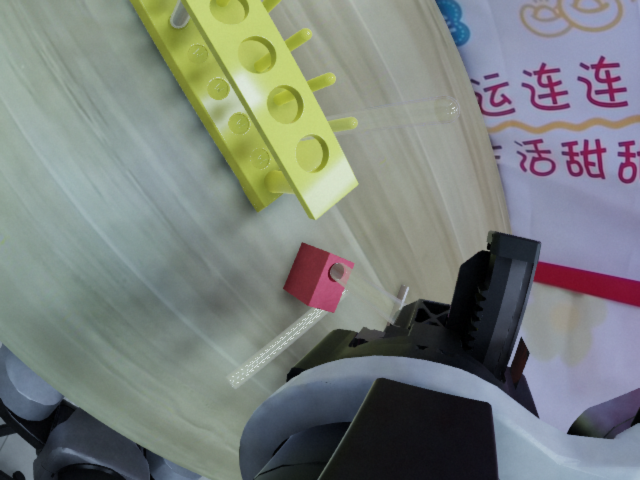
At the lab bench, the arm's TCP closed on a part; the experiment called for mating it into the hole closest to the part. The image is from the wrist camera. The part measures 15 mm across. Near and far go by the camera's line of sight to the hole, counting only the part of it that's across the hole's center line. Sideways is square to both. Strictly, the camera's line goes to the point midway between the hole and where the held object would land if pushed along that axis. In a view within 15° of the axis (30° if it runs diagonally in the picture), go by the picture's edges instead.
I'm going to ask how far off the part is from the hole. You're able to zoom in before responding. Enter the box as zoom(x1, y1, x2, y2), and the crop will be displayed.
zoom(320, 240, 420, 340)
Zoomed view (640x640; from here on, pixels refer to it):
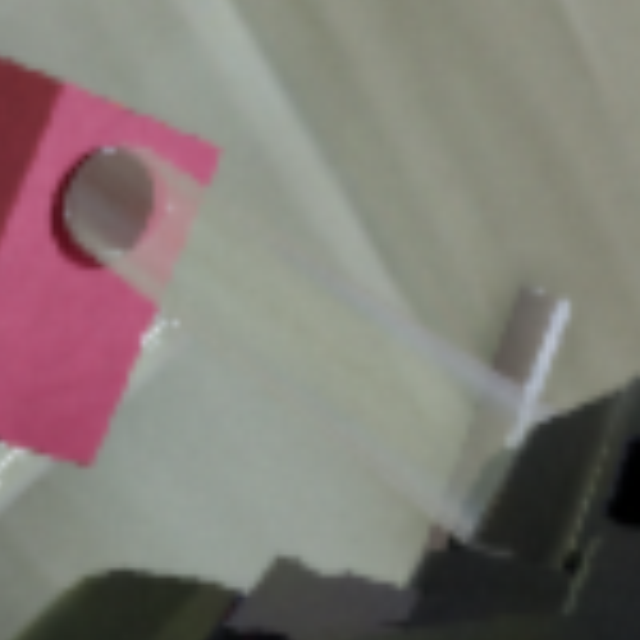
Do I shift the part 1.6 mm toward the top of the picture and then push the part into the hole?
No. That move goes the wrong way. Swing the part's back end 5° toward the top of the picture and 14° to the far side, pivoting on its leading end. Shift the part 1.6 mm toward the bottom of the picture. Then slide it straight in.
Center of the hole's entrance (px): (103, 207)
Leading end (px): (120, 201)
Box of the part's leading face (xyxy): [64, 143, 174, 258]
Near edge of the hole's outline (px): (57, 187)
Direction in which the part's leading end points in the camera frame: [-0.31, -0.17, 0.94]
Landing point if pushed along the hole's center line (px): (105, 194)
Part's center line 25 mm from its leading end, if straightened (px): (244, 256)
